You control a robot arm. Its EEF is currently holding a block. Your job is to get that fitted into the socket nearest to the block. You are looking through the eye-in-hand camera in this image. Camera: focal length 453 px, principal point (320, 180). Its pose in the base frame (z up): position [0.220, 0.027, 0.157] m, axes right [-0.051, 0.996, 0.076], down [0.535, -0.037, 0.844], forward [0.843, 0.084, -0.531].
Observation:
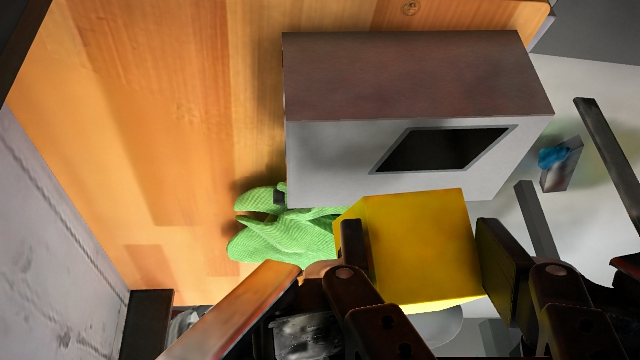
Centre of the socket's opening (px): (438, 151)
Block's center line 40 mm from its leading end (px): (413, 306)
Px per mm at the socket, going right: 2.5
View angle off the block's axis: 71°
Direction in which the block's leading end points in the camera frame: [-0.12, -0.91, 0.40]
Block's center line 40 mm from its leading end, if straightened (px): (411, 303)
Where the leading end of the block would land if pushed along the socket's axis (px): (385, 162)
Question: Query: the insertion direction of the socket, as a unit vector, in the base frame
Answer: [0.00, 0.00, -1.00]
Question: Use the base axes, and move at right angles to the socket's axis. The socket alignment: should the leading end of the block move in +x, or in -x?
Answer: -x
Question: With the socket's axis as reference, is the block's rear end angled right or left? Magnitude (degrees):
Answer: 0°
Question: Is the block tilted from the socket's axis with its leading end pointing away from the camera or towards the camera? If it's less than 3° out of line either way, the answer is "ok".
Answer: Towards
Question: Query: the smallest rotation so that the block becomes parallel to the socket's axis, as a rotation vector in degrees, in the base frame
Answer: [3, -8, 0]
